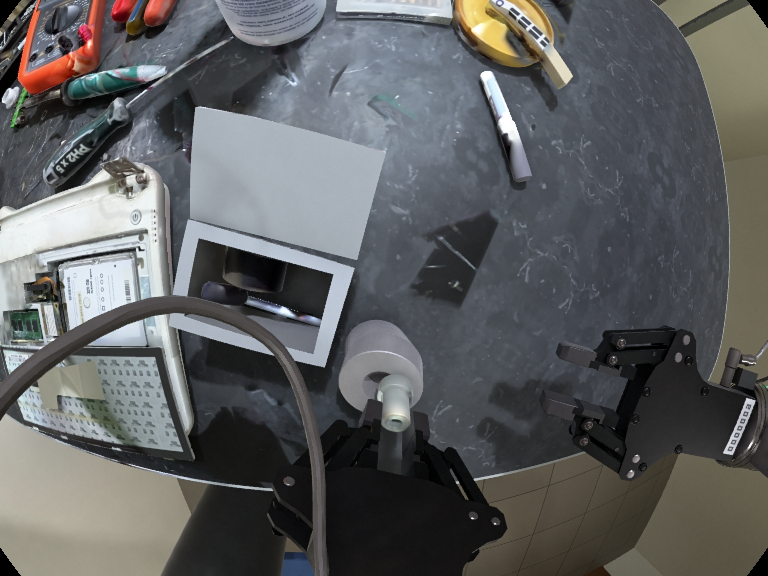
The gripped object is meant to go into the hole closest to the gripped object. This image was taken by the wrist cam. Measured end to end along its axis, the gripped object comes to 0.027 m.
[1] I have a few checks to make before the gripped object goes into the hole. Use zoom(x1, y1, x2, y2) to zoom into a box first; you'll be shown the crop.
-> zoom(340, 310, 470, 440)
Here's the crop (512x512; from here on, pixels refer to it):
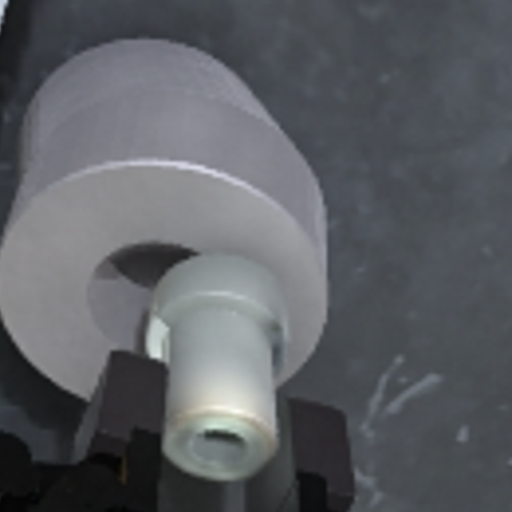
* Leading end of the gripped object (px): (220, 306)
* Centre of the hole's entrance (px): (158, 302)
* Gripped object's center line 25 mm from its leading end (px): (207, 428)
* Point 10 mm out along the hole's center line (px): (151, 346)
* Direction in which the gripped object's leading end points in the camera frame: [0.10, -0.38, 0.92]
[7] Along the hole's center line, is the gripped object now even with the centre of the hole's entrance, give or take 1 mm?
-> Yes
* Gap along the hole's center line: 0.3 mm
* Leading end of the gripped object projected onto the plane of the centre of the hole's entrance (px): (220, 305)
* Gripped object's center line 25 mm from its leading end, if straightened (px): (210, 426)
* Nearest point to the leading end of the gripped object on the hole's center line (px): (158, 303)
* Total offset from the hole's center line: 9.1 mm
